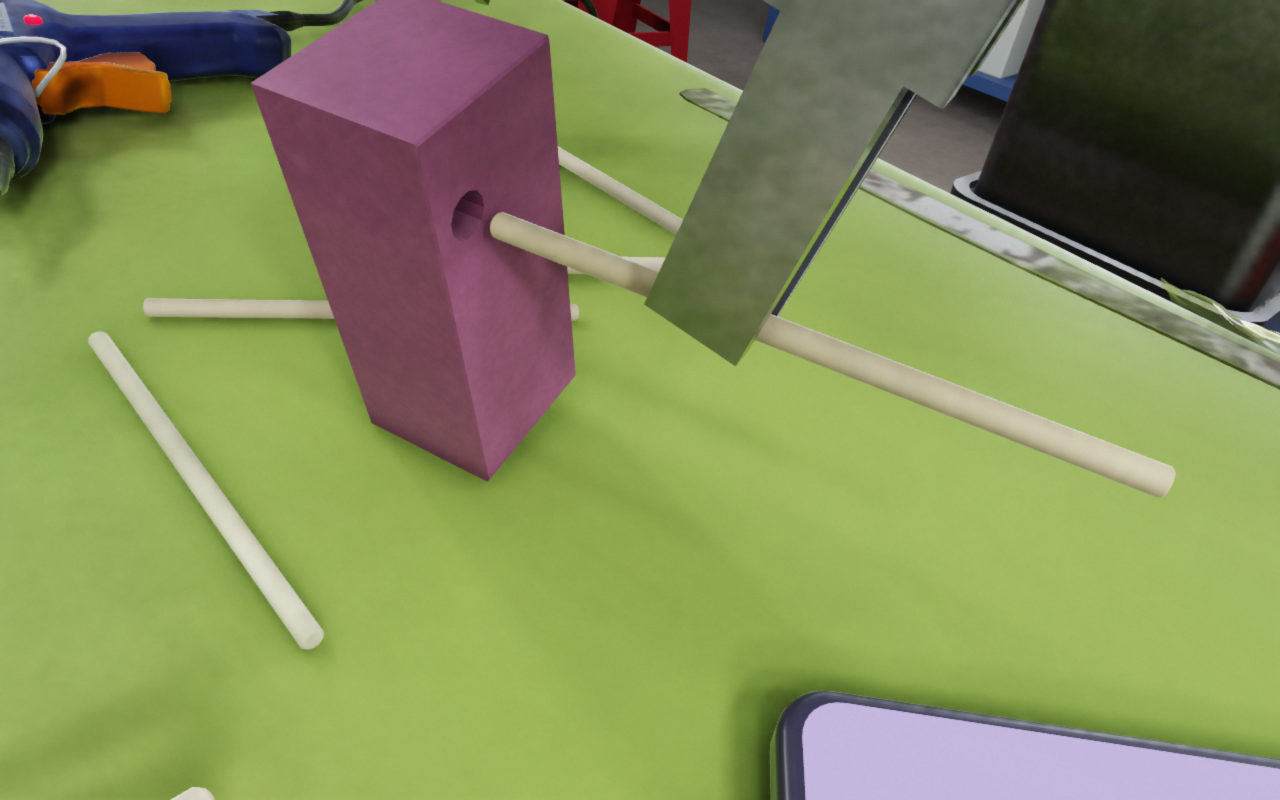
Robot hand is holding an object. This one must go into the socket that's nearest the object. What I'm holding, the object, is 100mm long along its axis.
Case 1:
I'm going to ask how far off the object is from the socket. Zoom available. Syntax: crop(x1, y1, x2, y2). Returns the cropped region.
crop(430, 60, 740, 370)
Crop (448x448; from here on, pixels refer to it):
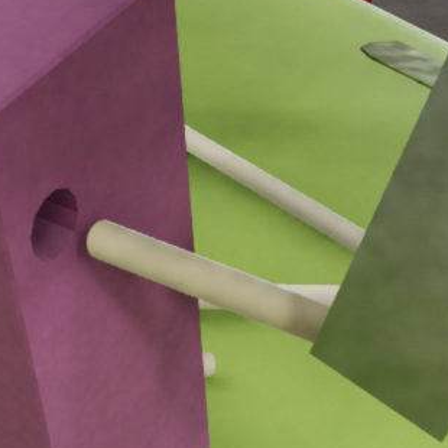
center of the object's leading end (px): [95, 237]
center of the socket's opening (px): [54, 225]
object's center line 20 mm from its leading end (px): [257, 299]
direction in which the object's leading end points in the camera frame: [-0.88, -0.38, 0.30]
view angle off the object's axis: 61 degrees
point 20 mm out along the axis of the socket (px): [215, 289]
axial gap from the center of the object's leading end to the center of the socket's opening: 2.9 mm
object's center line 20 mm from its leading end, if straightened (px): [255, 300]
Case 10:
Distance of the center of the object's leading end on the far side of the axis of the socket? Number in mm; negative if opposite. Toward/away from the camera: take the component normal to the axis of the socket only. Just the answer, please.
3.6
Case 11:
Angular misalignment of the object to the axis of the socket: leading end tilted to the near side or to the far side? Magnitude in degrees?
near side, 1 degree
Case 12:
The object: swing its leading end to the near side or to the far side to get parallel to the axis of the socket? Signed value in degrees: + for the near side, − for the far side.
-1
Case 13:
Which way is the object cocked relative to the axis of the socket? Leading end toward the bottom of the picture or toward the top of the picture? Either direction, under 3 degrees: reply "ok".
ok
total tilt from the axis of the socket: 1 degree
